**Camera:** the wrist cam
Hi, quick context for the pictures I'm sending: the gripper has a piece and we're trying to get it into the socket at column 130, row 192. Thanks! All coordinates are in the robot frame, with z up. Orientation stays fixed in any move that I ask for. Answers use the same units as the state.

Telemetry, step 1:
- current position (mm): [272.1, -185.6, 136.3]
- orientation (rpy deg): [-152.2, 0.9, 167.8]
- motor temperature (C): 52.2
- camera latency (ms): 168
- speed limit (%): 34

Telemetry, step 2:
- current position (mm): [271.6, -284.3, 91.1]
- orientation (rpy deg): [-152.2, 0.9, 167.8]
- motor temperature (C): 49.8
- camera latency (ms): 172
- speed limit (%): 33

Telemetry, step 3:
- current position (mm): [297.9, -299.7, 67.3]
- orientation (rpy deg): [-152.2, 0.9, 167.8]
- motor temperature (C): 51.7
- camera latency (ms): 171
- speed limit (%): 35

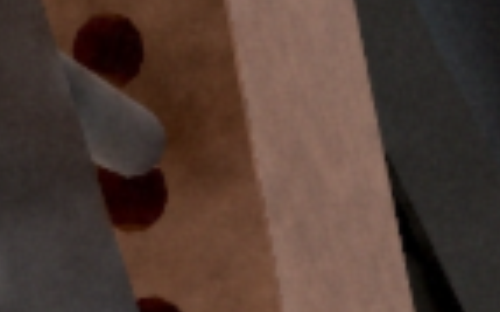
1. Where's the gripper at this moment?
[297.9, -299.7, 67.3]

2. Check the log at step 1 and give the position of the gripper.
[272.1, -185.6, 136.3]
